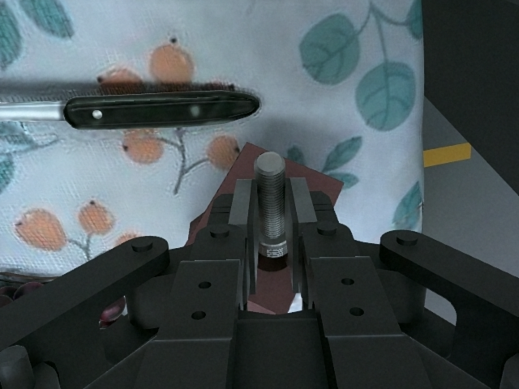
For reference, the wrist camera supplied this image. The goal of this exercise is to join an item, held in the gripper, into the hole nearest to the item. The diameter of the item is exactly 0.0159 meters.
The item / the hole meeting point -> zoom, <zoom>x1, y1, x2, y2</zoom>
<zoom>190, 170, 350, 330</zoom>
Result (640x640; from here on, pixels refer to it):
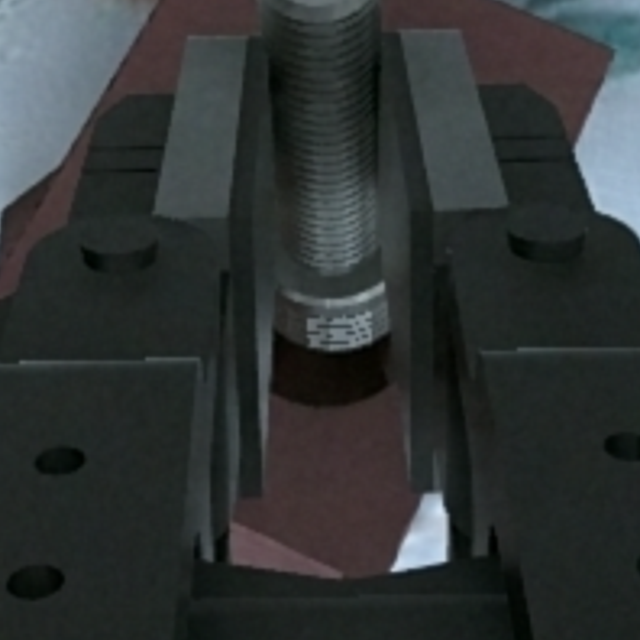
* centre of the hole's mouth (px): [321, 310]
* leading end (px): [333, 281]
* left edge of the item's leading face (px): [254, 269]
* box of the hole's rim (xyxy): [219, 218, 423, 408]
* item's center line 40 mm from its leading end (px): [321, 39]
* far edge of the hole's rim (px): [341, 220]
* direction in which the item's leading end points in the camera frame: [0.05, 0.57, 0.82]
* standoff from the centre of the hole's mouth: 7.8 mm
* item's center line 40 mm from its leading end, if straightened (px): [379, 75]
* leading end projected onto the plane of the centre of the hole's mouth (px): [326, 313]
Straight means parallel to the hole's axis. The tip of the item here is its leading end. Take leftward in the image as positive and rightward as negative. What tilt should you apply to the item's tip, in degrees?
8°
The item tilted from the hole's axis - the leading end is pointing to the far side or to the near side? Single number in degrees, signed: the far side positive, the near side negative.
-3
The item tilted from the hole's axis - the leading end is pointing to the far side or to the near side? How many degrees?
near side, 3°
